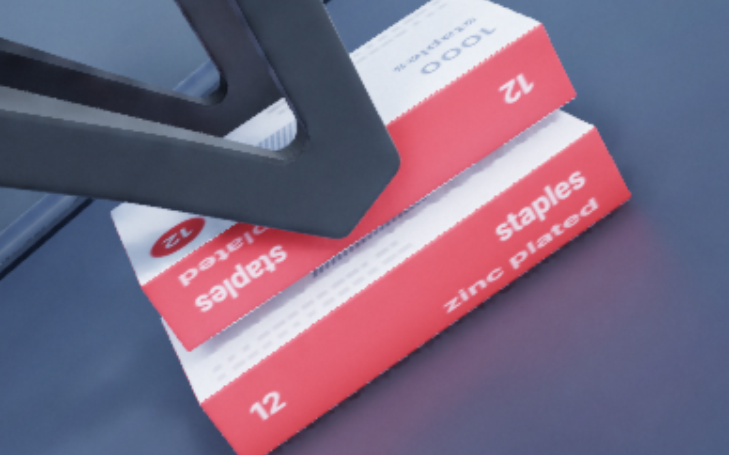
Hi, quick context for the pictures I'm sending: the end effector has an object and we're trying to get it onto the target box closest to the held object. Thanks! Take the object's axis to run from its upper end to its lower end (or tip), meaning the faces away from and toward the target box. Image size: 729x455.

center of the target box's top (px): [360, 227]
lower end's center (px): [349, 190]
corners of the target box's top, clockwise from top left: [155, 316], [500, 78], [598, 124], [195, 404]
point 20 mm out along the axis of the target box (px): [291, 118]
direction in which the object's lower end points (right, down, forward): [0.48, 0.75, 0.46]
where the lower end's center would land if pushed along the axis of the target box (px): [357, 203]
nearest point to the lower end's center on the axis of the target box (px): [352, 215]
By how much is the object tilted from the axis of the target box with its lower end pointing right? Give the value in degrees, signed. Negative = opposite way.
-1
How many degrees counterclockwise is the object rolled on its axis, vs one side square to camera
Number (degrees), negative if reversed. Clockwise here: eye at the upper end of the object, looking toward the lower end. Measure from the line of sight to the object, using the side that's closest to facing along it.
5
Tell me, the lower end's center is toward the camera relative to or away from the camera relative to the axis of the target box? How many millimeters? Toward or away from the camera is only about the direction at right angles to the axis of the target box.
away, 9.2 mm
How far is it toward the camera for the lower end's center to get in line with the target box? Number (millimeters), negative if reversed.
9.2
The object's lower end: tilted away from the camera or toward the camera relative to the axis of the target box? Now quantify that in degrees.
away, 1 degree
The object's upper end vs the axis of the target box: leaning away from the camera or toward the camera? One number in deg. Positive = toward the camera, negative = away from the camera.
1
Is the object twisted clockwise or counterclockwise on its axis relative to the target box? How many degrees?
clockwise, 1 degree
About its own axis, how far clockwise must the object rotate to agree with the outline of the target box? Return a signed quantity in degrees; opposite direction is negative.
-1
